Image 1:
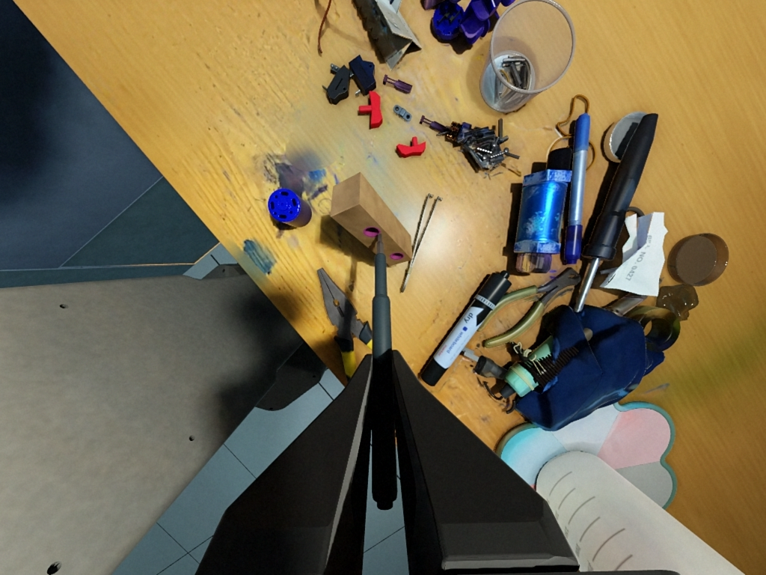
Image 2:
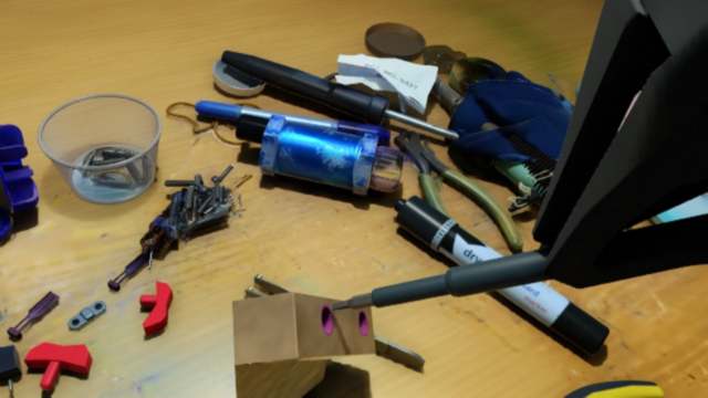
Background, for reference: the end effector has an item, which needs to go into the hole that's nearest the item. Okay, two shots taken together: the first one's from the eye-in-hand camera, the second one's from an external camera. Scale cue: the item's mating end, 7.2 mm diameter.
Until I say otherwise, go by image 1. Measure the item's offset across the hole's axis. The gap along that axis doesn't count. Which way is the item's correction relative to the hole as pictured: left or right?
Left

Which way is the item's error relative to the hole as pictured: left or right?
Right

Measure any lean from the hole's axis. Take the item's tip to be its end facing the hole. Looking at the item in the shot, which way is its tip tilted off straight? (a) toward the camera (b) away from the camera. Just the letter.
b

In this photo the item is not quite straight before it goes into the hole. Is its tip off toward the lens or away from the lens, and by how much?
Away from the lens, 4°

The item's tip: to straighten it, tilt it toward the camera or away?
Toward, by 4°.
